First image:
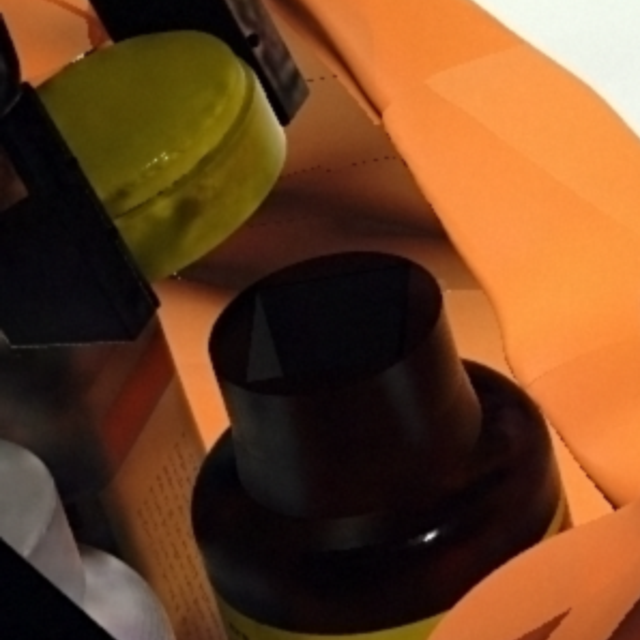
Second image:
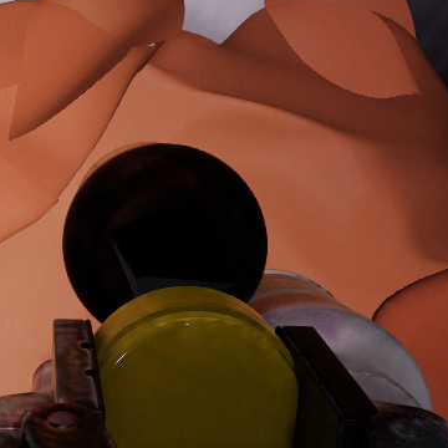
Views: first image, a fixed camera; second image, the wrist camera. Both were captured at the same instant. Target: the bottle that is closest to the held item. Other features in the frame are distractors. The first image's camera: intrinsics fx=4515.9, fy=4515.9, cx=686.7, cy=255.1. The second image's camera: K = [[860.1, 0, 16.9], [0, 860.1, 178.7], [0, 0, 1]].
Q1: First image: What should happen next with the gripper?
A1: Tilt the held item's back end 12° to the right and 3° toward the viewer, pivoting on its leading end. Shift the held item 17.4 mm to the right and 12.3 mm toward the viewer. Then guide it straight on.
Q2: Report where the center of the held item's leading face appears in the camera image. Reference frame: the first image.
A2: [149, 203]
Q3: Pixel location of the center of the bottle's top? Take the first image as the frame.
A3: [325, 322]
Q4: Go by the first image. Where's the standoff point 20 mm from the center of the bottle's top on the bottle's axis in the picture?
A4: [288, 198]
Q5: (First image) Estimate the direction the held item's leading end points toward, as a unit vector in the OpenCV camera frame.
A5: [0.40, 0.76, 0.52]
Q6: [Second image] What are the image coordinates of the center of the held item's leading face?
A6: [182, 382]
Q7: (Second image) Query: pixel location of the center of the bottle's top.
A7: [172, 260]
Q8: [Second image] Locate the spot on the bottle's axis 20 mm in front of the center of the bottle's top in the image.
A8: [181, 275]
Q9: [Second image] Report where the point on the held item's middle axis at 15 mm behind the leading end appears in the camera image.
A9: [196, 422]
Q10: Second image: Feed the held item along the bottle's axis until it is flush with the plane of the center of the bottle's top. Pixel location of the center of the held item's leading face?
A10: [174, 359]
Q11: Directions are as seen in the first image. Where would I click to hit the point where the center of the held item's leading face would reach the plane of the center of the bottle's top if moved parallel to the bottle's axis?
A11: [183, 311]
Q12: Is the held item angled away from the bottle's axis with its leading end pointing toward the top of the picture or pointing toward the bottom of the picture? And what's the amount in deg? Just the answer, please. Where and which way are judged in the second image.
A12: Up, 12°
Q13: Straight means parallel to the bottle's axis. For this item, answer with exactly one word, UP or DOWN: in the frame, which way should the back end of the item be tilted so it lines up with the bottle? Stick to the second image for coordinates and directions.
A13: UP
